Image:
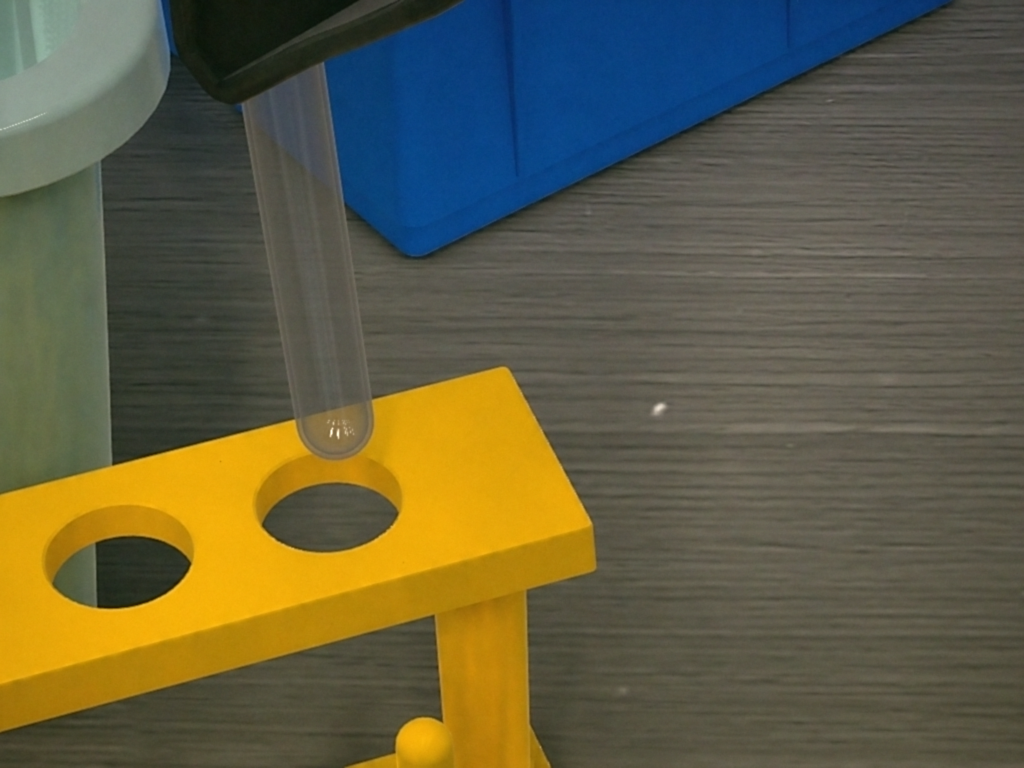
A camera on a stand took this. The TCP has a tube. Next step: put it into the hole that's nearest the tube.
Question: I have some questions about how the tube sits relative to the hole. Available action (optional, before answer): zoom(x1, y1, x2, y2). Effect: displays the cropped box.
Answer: zoom(70, 190, 480, 600)
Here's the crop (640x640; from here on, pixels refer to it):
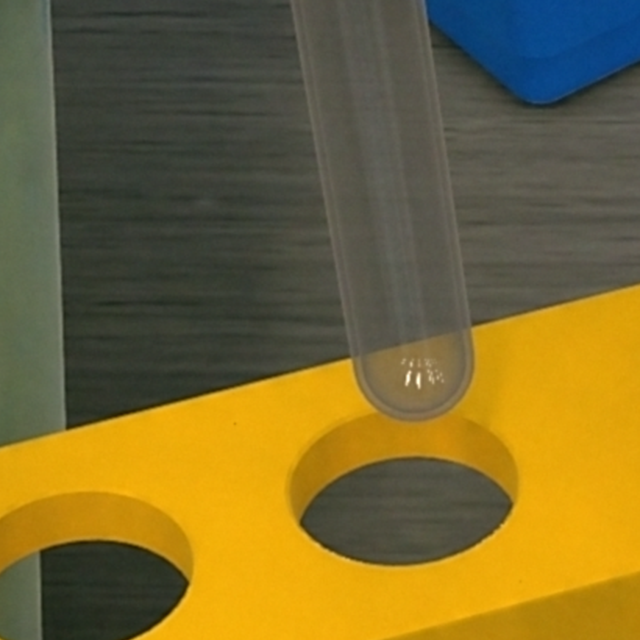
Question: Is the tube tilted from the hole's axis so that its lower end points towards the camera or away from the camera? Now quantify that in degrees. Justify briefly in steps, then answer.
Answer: If it were straight, the tube would be seen about 48° from end-on
It's seen about 51° from end-on
Its upper end leans 51 - 48 = 3° away from the camera, so its lower end points towards the camera
Answer: 3° towards
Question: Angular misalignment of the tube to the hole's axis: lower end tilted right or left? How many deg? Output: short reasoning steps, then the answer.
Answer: Lower end at [421, 408]
30 mm back along its center line: [381, 155]
If it were straight, that would be at [401, 165]
The difference has a component of 18.2 px left
At about 11.0 px/mm, that's 18.2 / 11.0 = 1.7 mm
Its upper end leans asin(1.7 / 30) = 3° that way, so its lower end points right
Answer: 3° right
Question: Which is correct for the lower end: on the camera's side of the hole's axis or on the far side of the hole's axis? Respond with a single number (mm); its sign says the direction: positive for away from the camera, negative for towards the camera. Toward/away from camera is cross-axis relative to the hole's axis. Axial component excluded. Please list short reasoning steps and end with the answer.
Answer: Lower end at [421, 408], hole at [403, 483]
Gap along the axis ≈ 4.6 mm
Pushed straight in, it lands at [424, 444]
Its miss has a component of 36.8 px away from the camera
Scale that way ≈ 7.2 px/mm
Offset = 36.8 / 7.2 = 5.1 mm
Answer: 5.1
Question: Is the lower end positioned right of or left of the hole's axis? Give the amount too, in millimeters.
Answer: 2.2 mm right
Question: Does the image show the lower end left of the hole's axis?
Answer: No
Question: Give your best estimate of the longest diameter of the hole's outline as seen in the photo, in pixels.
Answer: 230
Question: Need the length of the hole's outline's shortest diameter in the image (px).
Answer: 156
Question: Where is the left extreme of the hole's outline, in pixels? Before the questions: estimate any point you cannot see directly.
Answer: [288, 493]
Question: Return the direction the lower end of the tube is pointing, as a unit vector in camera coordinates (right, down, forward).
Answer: [0.09, 0.78, 0.62]
